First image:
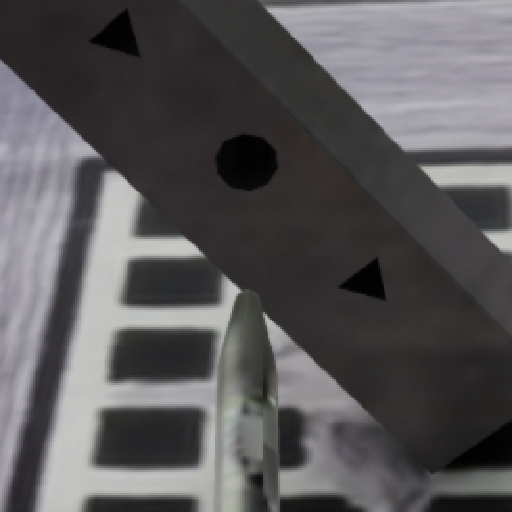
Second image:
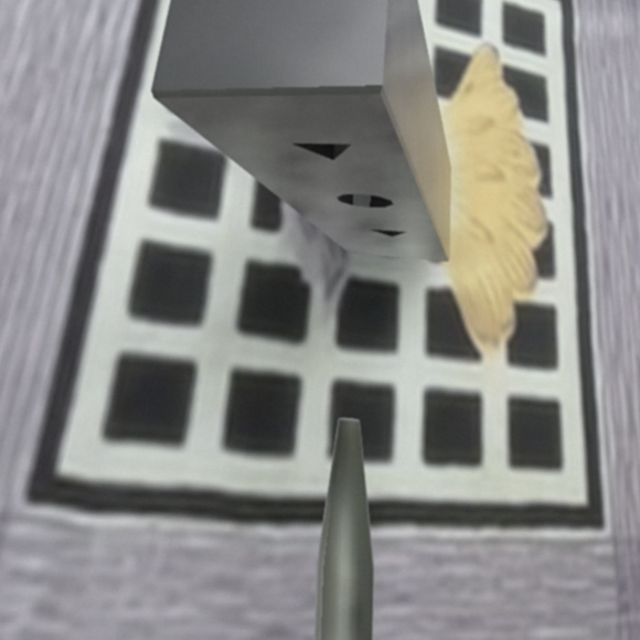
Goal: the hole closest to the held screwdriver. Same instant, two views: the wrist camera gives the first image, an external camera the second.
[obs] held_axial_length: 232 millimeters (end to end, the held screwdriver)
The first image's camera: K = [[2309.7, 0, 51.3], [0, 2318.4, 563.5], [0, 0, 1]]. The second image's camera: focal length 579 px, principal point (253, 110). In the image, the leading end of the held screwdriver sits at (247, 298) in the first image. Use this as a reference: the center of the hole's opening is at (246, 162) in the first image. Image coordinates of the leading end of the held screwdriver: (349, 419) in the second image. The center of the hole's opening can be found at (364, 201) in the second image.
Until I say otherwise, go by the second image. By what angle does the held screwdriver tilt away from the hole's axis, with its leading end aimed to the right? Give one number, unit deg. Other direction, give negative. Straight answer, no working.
-2

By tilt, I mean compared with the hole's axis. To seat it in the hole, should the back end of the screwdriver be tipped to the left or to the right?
left

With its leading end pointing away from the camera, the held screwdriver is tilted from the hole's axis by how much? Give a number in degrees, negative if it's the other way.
-1

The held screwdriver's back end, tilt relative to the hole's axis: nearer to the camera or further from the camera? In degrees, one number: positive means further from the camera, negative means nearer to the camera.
1

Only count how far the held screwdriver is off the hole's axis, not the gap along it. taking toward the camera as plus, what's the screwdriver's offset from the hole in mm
-3.1 mm
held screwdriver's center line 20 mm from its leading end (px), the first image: (244, 400)
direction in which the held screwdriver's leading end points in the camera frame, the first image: [0.08, -0.60, 0.79]
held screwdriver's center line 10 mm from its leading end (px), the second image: (345, 516)
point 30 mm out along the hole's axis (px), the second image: (346, 460)
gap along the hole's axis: 26.1 mm
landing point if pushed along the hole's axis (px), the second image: (364, 206)
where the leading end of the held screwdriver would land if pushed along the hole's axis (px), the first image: (259, 183)
